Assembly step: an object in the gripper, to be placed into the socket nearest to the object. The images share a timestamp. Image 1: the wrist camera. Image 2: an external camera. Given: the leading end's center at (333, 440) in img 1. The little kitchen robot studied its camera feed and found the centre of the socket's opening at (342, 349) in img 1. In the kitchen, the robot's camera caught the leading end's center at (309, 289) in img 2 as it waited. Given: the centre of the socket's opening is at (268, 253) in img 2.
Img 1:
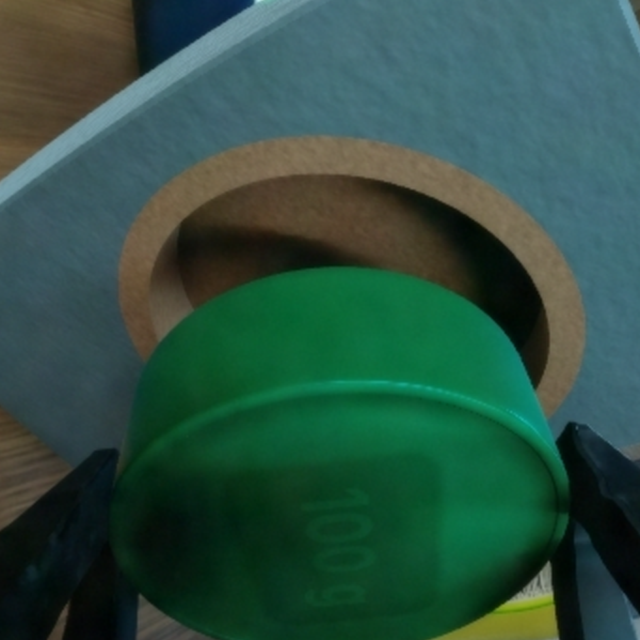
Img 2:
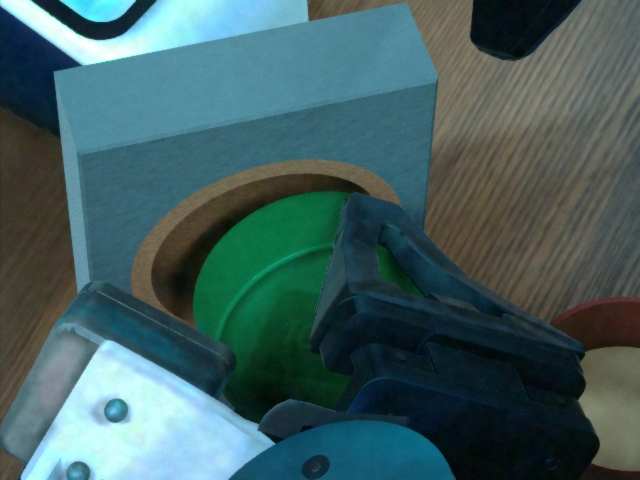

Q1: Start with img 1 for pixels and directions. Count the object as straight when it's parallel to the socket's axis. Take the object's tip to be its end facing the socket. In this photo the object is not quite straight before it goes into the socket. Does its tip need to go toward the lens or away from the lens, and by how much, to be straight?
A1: Toward the lens, 12°

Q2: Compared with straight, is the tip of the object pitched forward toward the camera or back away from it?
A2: The tip is pitched back away from the camera.

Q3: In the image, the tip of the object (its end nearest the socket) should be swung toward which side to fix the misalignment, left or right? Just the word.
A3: right

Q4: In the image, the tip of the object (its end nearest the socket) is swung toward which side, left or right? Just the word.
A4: left

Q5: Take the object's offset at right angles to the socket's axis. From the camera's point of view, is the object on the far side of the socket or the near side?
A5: The far side
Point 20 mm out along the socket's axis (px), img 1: (320, 446)
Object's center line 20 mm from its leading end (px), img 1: (340, 535)
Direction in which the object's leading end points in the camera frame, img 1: [-0.05, -0.50, 0.86]
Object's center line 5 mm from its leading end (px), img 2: (313, 300)
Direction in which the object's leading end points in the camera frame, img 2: [-0.25, -0.57, 0.79]
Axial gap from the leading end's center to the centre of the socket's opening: 11.8 mm
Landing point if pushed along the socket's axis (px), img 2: (297, 257)
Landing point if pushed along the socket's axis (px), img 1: (344, 386)
